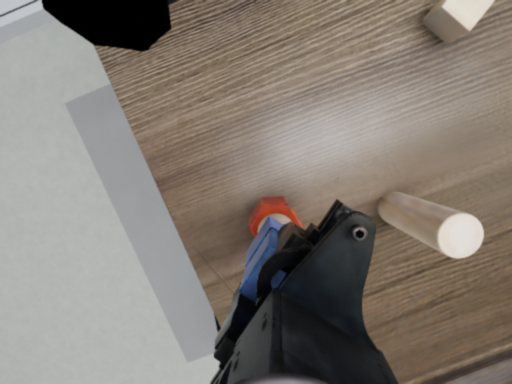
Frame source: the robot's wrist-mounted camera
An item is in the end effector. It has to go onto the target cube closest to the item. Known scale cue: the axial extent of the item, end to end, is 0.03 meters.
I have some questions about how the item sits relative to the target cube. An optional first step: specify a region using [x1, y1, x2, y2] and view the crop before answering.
[190, 180, 320, 310]
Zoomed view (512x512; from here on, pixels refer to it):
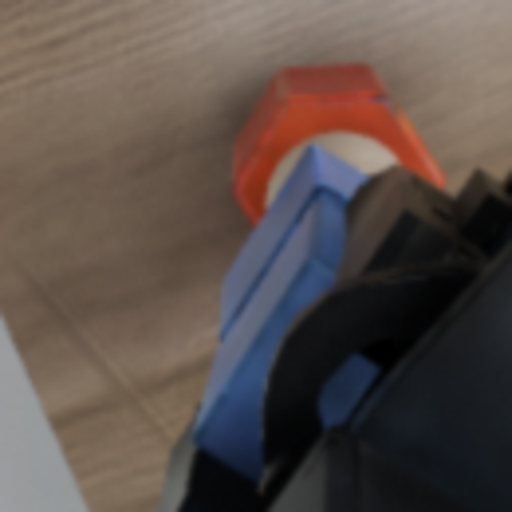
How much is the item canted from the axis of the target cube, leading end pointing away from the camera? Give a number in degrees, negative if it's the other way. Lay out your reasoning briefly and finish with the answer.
If it were straight, the item would be seen about 21° from end-on
It's seen about 20° from end-on
Its tail end leans 21 - 20 = 1° nearer to the camera, so its leading end points further from the camera
Answer: 1
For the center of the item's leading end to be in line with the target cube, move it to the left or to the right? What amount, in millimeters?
Right, 0.5 mm
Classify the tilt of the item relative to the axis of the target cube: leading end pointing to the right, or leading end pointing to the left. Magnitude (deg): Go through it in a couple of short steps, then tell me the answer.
Leading end at [347, 328]
20 mm back along its center line: [347, 381]
If it were straight, that would be at [359, 383]
The difference has a component of 11.5 px to the left
At about 7.64 px/mm, that's 11.5 / 7.64 = 1.5 mm
Its tail end leans asin(1.5 / 20) = 4° that way, so its leading end points to the right
Answer: Right, 4°
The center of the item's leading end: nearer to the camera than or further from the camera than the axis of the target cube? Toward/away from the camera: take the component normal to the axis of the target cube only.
Further
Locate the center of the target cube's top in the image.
[346, 310]
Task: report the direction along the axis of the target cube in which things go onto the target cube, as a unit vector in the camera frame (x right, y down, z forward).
[-0.01, -0.13, 0.99]
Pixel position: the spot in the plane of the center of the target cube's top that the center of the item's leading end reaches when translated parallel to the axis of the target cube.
[346, 320]
